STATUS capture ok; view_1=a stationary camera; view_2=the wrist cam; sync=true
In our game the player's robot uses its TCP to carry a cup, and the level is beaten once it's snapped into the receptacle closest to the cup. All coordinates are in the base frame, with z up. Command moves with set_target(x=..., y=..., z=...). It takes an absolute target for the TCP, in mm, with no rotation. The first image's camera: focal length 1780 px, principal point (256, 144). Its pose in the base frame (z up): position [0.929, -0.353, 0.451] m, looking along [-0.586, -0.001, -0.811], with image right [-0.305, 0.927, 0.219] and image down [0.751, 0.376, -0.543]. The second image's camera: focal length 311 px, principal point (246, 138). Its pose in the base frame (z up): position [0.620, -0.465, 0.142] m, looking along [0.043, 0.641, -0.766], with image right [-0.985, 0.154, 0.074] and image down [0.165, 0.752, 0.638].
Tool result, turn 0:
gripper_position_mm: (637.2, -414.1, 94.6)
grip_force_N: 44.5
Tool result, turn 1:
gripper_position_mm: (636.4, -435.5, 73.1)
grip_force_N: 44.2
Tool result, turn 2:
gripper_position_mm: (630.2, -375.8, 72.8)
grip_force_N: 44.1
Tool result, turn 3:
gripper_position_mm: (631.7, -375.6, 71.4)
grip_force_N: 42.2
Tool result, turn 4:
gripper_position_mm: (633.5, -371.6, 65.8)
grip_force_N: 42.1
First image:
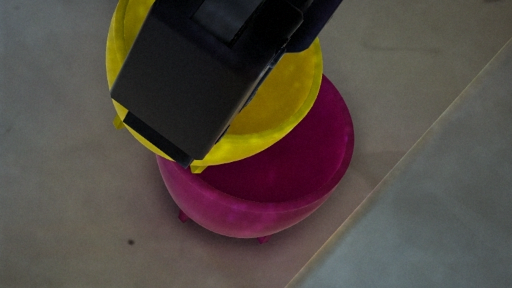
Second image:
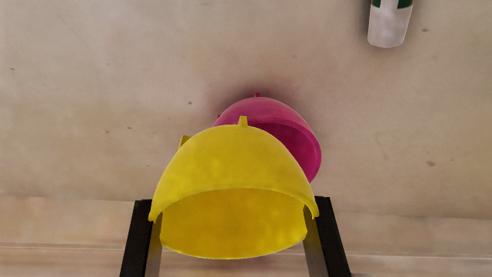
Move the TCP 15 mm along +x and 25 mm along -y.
set_target(x=648.5, y=-396.6, z=65.8)
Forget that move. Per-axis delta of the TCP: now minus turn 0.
(-3.7, 42.5, -28.8)
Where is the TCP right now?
(633.5, -371.6, 65.8)
